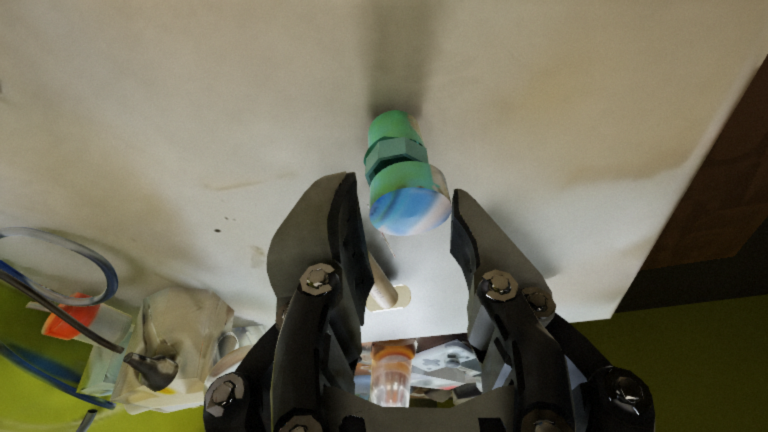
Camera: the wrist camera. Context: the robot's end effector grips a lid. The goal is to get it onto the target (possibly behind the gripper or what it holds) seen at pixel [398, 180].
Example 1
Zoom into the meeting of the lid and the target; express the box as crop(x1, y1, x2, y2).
crop(330, 120, 470, 260)
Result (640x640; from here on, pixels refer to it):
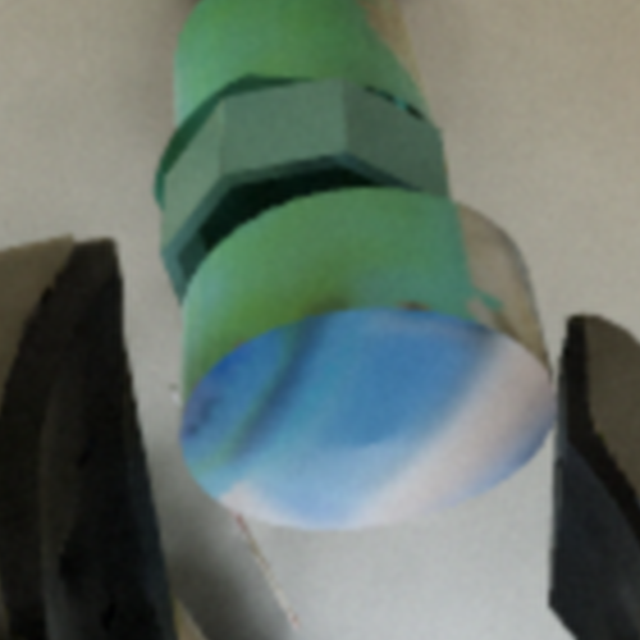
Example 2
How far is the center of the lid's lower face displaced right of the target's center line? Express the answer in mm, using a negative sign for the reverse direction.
3.3
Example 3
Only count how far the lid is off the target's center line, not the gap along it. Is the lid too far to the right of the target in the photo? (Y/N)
Y
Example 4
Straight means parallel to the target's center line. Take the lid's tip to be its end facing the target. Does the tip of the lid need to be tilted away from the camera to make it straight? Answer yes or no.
yes
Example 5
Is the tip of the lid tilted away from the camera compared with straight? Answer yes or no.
no
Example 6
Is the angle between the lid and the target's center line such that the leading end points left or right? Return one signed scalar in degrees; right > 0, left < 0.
1
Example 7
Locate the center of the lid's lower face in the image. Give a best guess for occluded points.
(353, 315)
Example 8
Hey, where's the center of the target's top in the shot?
(314, 274)
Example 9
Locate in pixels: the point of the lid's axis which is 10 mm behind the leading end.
(356, 405)
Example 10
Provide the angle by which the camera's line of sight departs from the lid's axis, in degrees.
49°
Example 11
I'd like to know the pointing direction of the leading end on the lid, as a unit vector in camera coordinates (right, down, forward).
[0.01, -0.81, 0.59]
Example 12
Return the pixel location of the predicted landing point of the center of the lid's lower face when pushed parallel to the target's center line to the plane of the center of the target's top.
(350, 274)
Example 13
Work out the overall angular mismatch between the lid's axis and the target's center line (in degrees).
3°
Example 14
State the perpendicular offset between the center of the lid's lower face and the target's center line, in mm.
3.3 mm
